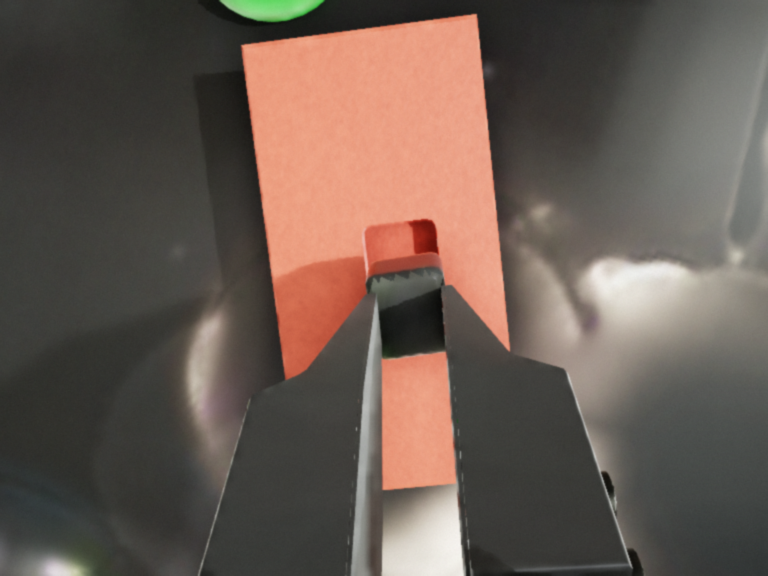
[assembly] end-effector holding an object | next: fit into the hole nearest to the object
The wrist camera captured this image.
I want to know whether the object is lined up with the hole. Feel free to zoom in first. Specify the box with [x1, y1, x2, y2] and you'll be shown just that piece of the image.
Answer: [260, 180, 510, 430]
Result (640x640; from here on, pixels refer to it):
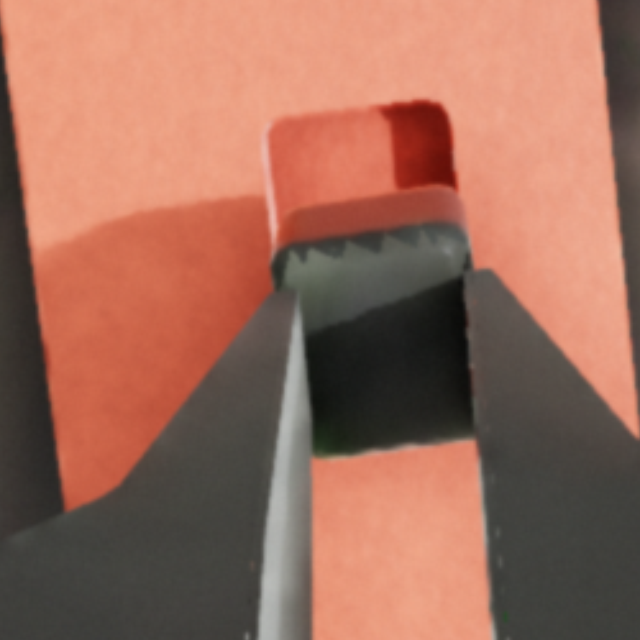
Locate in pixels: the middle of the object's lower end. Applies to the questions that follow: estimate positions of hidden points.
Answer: (384, 292)
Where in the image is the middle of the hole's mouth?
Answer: (365, 216)
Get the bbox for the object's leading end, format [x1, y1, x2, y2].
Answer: [275, 176, 490, 403]
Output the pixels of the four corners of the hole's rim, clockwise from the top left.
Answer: (257, 119), (448, 97), (472, 314), (283, 334)
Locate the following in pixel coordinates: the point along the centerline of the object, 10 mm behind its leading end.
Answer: (383, 345)
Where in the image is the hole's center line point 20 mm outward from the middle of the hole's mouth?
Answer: (358, 242)
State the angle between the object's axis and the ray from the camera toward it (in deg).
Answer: 19
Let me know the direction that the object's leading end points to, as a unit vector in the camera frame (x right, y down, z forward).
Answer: [0.04, -0.31, 0.95]
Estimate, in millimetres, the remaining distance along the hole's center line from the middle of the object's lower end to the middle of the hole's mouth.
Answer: Can't tell exactly when looking along the axis: about 13 to 28 mm. A look from the side would help.
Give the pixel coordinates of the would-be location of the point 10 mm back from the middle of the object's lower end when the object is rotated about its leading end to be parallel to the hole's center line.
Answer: (382, 312)
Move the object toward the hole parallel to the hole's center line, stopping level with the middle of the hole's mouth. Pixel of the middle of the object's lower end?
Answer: (386, 266)
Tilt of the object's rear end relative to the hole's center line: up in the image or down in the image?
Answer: Down
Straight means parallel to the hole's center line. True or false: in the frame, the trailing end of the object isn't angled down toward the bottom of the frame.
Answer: False
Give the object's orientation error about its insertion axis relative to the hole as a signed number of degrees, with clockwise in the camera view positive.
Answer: -3°
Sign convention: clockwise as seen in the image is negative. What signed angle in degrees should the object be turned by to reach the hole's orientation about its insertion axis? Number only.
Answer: -3
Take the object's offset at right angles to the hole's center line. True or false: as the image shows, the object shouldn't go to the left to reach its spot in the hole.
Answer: False
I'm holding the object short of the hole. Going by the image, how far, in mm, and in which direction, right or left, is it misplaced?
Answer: 1.6 mm, right
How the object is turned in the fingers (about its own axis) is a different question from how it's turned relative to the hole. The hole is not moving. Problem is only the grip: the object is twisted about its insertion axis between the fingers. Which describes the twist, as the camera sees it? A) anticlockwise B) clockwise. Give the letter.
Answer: A
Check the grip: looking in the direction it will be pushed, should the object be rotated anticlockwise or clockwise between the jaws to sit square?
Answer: It should be rotated clockwise between the jaws.
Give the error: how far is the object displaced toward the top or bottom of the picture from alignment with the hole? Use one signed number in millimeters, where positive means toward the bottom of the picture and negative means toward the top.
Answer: +3.6 mm
